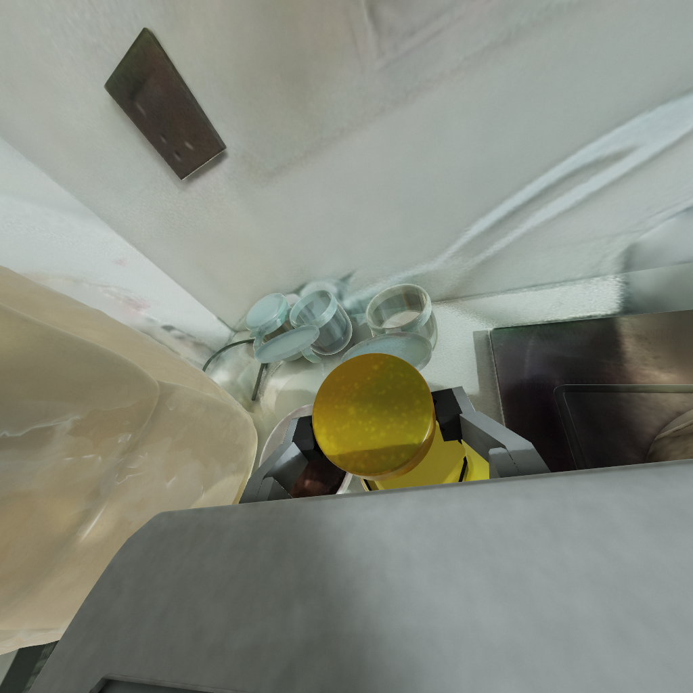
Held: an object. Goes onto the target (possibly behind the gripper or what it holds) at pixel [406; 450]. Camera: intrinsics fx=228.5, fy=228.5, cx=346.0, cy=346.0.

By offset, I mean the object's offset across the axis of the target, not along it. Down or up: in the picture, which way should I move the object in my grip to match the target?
down
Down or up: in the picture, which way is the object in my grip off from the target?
up
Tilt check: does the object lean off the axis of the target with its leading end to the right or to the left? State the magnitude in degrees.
4 degrees left
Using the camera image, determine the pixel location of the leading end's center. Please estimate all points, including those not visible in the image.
(376, 417)
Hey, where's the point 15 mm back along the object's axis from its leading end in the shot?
(369, 408)
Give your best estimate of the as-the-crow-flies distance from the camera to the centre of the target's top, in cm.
13.4 cm
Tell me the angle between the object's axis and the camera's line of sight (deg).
21
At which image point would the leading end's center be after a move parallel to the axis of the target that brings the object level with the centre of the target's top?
(380, 421)
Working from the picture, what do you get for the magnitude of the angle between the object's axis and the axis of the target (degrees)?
6
